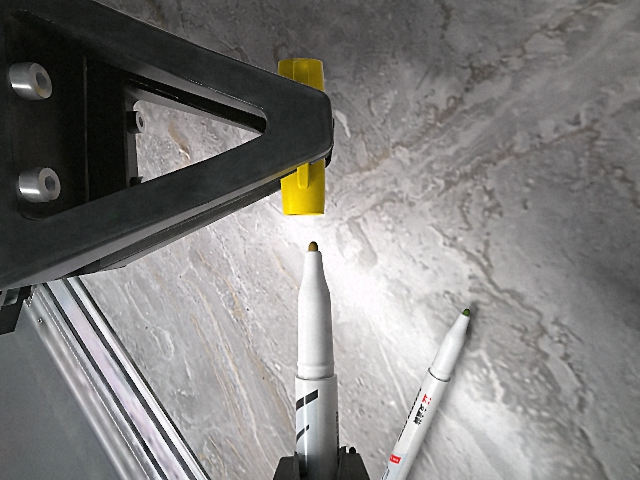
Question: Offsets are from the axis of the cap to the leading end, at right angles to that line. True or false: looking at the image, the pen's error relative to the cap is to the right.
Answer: True
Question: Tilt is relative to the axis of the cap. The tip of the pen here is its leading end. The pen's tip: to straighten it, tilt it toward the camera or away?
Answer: Toward, by 9°.
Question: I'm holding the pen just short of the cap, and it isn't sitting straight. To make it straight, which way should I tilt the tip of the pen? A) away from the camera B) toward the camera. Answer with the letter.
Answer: B
